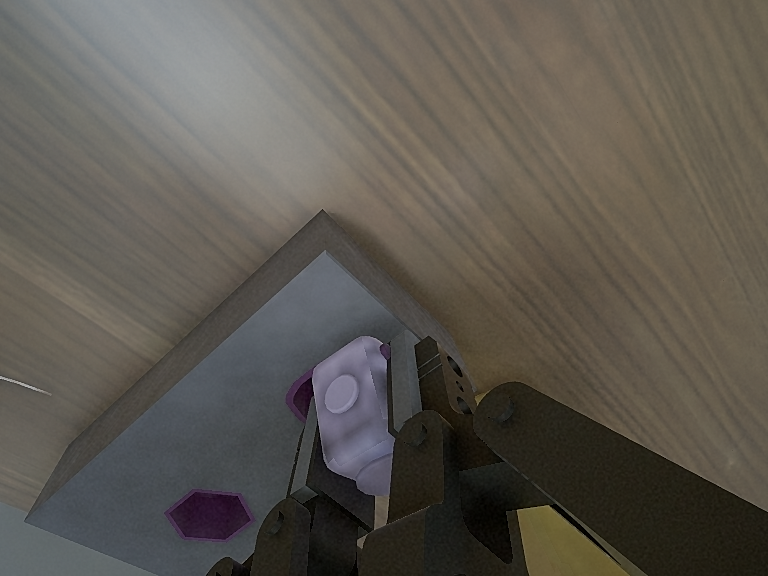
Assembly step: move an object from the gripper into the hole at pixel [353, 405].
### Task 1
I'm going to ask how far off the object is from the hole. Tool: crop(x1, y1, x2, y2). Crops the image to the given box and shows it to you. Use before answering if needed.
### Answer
crop(130, 120, 580, 570)
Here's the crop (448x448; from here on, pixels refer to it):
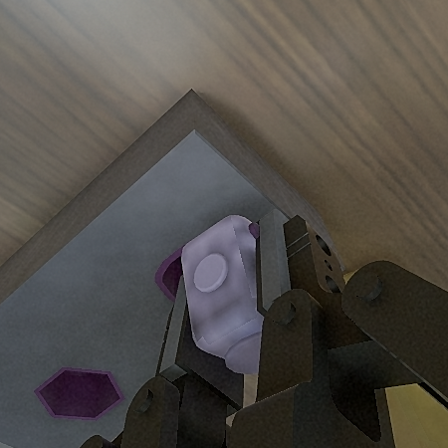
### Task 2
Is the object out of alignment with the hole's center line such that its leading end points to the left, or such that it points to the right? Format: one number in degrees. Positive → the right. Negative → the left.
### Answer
-3.2
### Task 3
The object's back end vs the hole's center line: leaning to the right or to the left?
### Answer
right
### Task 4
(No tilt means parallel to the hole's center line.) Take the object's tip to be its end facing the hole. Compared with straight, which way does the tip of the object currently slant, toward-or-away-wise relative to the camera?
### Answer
Toward the camera
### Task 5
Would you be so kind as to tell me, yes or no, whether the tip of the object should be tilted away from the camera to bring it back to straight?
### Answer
Yes
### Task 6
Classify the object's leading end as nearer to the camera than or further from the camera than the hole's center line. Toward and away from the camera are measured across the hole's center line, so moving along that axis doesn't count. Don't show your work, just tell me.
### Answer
nearer
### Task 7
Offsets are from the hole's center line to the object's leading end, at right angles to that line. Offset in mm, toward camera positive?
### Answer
26.0 mm
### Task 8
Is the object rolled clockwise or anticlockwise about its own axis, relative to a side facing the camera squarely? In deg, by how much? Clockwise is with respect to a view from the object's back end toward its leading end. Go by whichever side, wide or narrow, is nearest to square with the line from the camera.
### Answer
31.1° anticlockwise
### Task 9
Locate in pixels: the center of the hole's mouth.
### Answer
(222, 284)
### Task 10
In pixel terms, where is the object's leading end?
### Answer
(238, 247)
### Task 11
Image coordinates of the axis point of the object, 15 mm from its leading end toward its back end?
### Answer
(249, 289)
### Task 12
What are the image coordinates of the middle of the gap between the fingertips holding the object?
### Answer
(249, 276)
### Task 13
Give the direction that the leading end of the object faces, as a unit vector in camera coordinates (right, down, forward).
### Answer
[-0.21, -0.65, 0.73]
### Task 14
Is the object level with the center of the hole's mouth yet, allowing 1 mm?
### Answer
no
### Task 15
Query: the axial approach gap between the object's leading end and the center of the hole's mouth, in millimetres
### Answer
13.6
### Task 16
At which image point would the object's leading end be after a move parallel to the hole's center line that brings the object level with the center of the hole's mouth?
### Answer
(234, 220)
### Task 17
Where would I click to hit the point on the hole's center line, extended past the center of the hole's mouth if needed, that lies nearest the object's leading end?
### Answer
(225, 313)
